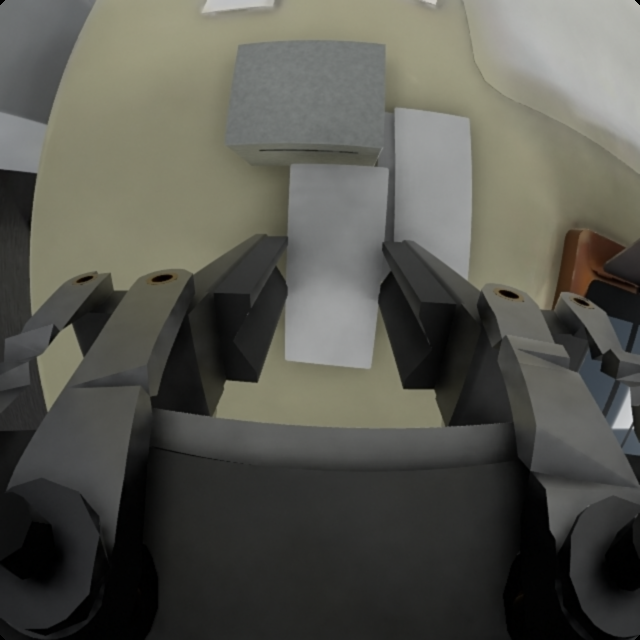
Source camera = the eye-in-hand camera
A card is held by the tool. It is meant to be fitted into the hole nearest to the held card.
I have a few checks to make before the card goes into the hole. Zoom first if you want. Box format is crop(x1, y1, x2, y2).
crop(120, 60, 470, 410)
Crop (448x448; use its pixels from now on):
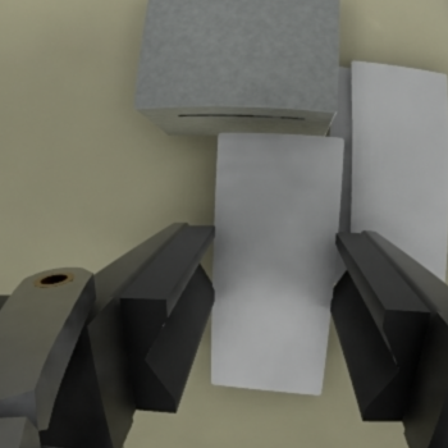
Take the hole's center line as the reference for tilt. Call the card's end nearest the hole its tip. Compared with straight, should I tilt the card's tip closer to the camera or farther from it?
Farther from the camera.
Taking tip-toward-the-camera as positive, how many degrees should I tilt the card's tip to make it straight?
-3 degrees
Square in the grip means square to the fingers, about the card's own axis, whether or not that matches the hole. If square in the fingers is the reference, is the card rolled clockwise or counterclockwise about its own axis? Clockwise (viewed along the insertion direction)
counterclockwise
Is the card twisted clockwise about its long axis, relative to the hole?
no
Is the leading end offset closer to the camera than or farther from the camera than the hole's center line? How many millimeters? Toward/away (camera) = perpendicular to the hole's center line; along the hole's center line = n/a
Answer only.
closer, 0.5 mm
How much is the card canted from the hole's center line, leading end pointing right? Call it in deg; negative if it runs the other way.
-1
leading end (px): (280, 134)
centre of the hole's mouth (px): (240, 115)
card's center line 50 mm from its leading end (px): (270, 312)
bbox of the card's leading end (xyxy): [218, 132, 344, 138]
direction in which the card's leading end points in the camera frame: [0.05, -0.95, -0.31]
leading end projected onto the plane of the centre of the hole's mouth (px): (281, 117)
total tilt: 3°
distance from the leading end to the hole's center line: 11.1 mm
